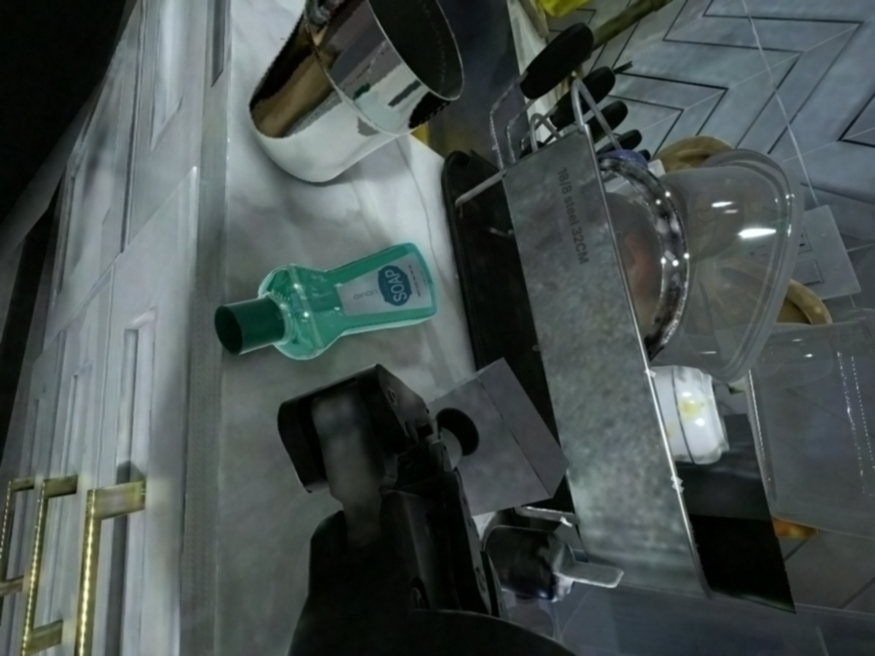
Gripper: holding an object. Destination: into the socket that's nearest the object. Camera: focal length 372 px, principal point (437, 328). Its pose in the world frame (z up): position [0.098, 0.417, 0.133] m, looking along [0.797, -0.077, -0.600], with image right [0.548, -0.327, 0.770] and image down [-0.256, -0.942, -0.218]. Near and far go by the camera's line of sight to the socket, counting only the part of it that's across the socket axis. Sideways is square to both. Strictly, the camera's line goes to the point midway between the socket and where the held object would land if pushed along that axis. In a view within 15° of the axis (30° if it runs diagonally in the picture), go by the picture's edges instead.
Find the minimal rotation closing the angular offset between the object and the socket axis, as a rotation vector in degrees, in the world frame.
[0, -5, -4]
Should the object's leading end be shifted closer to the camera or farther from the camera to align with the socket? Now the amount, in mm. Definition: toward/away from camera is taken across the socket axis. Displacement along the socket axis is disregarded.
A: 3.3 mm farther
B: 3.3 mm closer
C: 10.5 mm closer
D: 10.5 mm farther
C
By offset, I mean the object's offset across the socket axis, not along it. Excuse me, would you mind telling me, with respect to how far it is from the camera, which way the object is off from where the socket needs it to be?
Too far from the camera
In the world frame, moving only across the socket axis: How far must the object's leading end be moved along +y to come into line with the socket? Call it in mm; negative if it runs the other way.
5.5
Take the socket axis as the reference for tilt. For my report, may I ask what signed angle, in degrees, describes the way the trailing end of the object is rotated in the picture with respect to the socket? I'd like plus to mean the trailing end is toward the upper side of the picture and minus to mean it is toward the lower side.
-6°
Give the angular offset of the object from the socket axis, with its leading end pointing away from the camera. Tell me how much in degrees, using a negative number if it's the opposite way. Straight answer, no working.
2
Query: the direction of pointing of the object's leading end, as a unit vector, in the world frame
[0.99, 0.06, -0.09]
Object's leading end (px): (442, 445)
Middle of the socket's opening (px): (455, 432)
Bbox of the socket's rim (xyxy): [436, 409, 477, 454]
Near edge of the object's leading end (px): (454, 434)
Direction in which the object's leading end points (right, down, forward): [0.46, -0.29, 0.84]
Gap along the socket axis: 3.3 mm
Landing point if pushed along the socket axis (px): (445, 442)
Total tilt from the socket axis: 6 degrees
